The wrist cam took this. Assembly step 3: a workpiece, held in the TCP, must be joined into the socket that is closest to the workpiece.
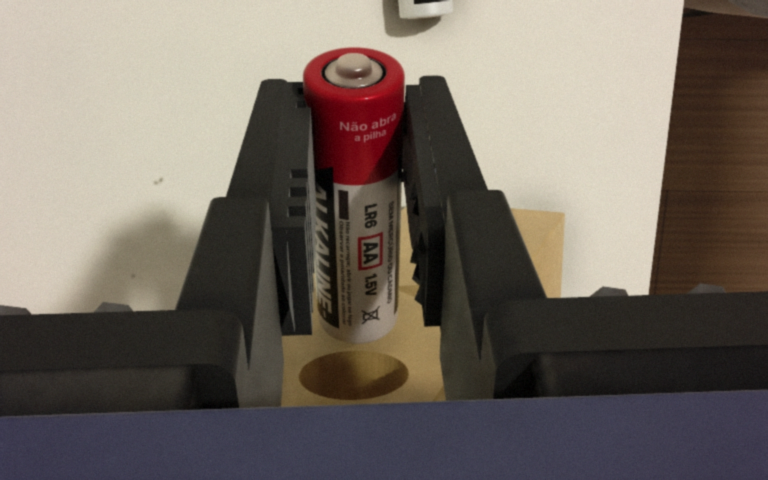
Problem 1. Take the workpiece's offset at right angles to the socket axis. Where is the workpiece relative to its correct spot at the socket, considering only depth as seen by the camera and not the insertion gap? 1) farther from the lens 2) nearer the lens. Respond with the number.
1

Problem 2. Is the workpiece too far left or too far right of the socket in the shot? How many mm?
Right, 0.9 mm

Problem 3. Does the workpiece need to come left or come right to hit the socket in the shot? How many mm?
Left, 0.9 mm

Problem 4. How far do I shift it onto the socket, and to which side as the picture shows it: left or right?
0.9 mm to the left

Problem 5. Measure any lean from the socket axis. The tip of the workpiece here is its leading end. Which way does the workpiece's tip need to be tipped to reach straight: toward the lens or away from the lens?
Toward the lens, by 24°.
